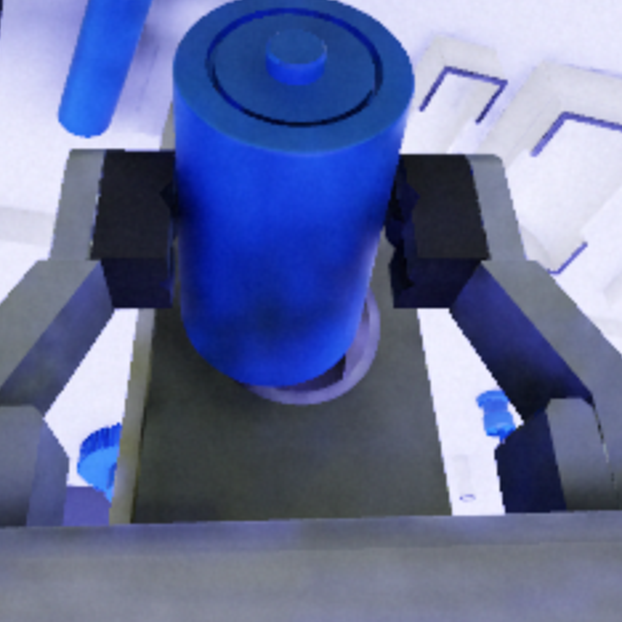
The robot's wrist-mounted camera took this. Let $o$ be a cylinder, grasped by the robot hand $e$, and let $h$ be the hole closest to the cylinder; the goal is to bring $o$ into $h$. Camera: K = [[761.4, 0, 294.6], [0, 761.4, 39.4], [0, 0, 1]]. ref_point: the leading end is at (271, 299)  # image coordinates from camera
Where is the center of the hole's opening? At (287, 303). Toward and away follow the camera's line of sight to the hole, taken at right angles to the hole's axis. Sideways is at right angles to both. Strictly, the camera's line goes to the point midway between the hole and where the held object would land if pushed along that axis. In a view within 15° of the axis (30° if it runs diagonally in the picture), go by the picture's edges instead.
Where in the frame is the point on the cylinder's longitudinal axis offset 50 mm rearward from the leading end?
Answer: (291, 103)
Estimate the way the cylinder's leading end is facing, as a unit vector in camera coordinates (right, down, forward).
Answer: [-0.08, 0.77, 0.63]
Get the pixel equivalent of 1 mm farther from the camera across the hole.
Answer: 4.2
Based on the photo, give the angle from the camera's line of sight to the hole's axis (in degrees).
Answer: 35°
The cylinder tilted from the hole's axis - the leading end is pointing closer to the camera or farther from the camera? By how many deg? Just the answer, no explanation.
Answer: farther, 5°
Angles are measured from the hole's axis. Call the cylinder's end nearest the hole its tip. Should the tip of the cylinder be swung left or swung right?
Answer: It should be swung left.
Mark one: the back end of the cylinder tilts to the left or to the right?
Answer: left
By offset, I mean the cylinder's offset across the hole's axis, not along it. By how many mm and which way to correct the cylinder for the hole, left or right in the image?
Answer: 3.0 mm right
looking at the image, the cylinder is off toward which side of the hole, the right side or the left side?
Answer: the left side
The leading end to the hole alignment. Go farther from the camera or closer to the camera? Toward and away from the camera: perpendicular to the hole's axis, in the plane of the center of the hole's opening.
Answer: farther
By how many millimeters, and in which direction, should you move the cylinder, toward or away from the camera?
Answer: 9.3 mm away from the camera
